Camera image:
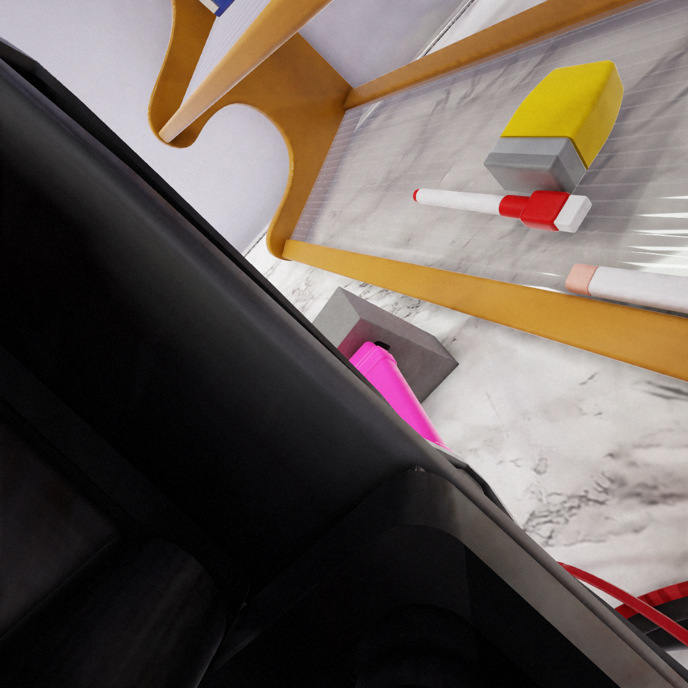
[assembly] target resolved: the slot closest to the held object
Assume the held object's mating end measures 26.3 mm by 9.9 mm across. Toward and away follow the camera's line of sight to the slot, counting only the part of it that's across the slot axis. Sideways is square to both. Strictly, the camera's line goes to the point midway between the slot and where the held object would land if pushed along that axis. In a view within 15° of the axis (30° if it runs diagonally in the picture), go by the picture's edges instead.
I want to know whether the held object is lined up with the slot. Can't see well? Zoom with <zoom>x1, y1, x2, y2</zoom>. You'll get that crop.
<zoom>310, 310, 420, 420</zoom>
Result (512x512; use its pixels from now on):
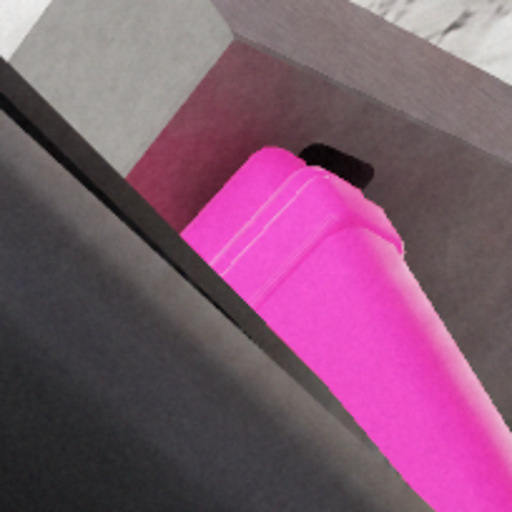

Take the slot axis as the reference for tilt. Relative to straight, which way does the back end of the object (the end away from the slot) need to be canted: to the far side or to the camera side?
Far side

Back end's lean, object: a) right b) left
b

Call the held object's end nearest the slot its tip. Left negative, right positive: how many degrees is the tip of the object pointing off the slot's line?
3°

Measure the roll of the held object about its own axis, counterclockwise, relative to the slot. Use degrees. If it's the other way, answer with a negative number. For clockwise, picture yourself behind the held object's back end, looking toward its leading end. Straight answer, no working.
-4

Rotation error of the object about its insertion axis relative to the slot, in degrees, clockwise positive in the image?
+4

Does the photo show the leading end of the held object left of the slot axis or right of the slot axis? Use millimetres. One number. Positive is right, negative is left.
-1.6

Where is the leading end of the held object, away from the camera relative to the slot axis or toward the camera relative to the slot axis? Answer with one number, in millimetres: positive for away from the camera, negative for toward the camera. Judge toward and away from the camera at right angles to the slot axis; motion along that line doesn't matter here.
-9.9

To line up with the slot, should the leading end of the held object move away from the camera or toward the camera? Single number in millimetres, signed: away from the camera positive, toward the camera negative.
9.9
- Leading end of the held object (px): (226, 209)
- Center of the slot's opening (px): (268, 247)
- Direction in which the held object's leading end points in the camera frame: [-0.26, -0.56, 0.79]
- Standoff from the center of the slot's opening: 1.1 mm
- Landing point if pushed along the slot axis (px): (222, 202)
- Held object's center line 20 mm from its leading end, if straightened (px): (307, 343)
